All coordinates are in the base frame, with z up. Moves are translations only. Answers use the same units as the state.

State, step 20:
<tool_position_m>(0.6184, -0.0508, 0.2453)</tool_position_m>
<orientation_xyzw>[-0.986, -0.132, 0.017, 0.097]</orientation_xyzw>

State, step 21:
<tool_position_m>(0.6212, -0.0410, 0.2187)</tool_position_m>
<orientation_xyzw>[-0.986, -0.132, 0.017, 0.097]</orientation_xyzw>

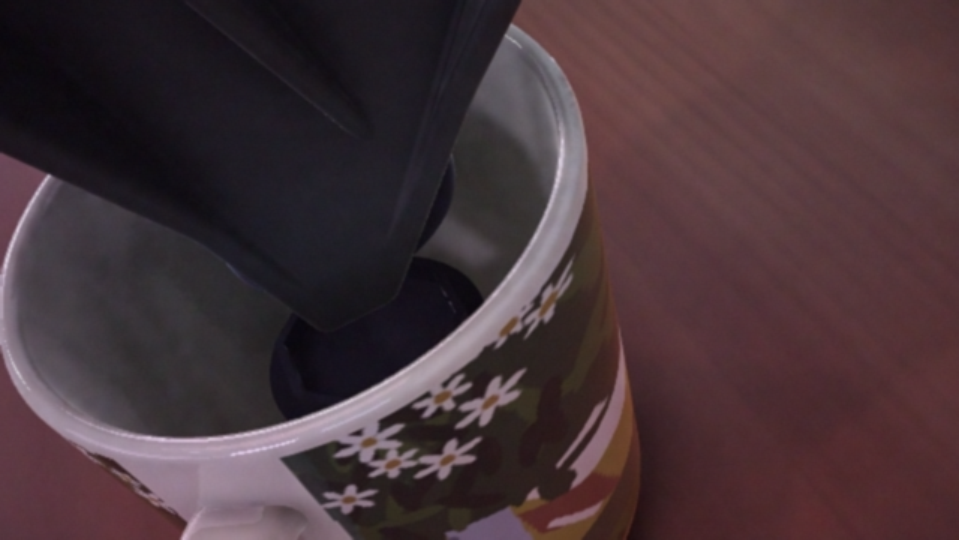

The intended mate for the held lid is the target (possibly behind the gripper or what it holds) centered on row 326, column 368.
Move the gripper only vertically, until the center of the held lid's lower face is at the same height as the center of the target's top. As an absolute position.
(0.6212, -0.0410, 0.2005)

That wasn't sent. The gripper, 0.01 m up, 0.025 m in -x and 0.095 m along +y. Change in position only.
(-0.0250, 0.0950, 0.0100)
